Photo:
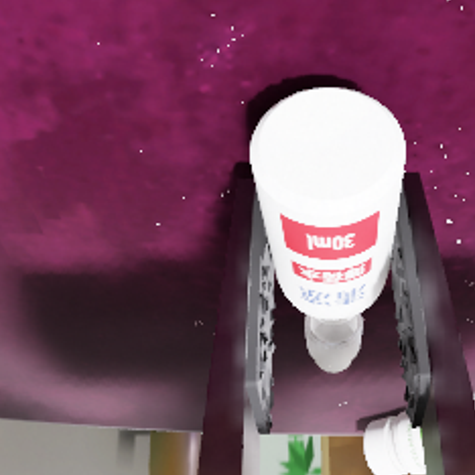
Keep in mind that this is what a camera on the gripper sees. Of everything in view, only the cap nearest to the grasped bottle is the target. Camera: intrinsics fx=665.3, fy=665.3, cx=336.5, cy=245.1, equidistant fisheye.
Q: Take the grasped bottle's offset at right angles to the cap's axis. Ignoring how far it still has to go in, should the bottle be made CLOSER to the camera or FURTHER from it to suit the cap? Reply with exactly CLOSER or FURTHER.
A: FURTHER
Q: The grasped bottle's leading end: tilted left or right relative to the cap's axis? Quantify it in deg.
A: right, 1 degree
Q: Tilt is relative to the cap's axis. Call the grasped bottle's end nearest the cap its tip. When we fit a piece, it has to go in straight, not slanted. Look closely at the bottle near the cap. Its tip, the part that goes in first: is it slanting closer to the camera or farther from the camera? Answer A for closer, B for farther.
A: B
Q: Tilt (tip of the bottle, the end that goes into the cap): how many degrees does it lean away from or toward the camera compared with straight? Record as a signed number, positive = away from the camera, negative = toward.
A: 7°
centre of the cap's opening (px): (333, 321)
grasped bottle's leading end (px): (333, 302)
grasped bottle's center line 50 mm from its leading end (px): (330, 219)
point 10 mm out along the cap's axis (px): (334, 307)
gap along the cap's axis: 19.8 mm
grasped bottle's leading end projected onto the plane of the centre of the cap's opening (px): (333, 331)
